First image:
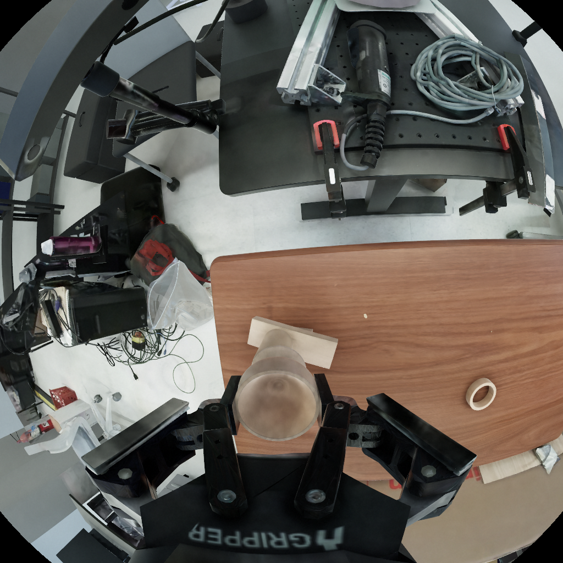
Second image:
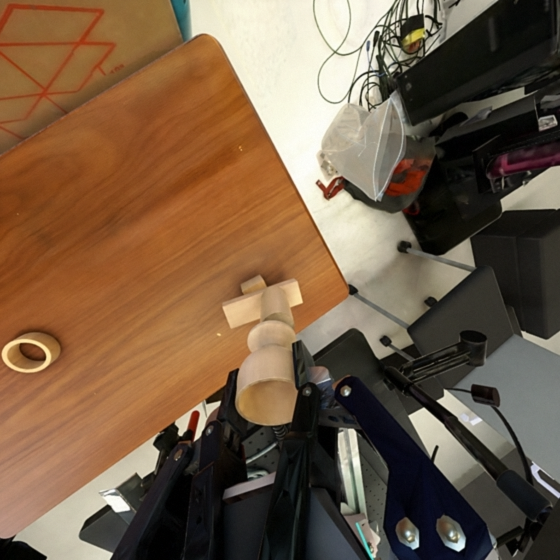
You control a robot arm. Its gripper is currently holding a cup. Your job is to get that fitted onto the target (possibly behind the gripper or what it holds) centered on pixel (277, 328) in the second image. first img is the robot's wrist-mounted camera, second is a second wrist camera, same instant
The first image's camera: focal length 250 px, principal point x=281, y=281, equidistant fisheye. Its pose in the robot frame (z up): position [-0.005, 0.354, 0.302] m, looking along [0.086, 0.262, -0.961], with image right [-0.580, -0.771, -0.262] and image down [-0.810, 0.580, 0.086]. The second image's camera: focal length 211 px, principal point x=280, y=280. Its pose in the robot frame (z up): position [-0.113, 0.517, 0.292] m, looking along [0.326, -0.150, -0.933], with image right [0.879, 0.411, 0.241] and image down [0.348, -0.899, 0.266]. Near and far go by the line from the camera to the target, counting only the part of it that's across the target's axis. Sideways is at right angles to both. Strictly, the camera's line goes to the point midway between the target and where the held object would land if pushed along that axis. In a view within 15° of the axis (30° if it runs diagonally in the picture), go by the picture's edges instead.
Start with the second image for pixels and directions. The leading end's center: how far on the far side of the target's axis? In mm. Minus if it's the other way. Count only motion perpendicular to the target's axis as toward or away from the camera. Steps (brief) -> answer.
The second image: leading end at x=272, y=338, target at x=277, y=328
The first image: leading end at x=278, y=370, target at x=270, y=369
Let g be the gap along the axis, d the offset away from the second image's camera, and s the offset to the right in the second image
s ≈ -8.2 mm
In the second image it looks 5.7 mm out along the axis: 0.52 g + 0.85 d + 0.04 s = 5.7
In the first image it looks -3.0 mm out along the axis: 0.51 g - 0.78 d + 0.37 s = -3.0
Solving: g = 5.6 mm, d = 3.6 mm
So: 3.6
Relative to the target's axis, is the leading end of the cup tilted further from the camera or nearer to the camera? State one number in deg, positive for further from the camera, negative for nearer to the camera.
-6
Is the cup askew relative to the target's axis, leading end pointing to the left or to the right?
right
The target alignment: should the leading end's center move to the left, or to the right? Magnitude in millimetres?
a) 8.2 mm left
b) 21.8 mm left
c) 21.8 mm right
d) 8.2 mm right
d
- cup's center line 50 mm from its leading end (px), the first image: x=277, y=402
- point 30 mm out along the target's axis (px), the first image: x=256, y=386
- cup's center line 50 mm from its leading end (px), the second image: x=273, y=392
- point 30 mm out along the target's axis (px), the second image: x=287, y=347
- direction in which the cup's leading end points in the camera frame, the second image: [-0.05, -0.44, 0.89]
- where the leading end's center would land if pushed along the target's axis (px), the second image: x=270, y=335
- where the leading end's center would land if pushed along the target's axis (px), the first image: x=280, y=367
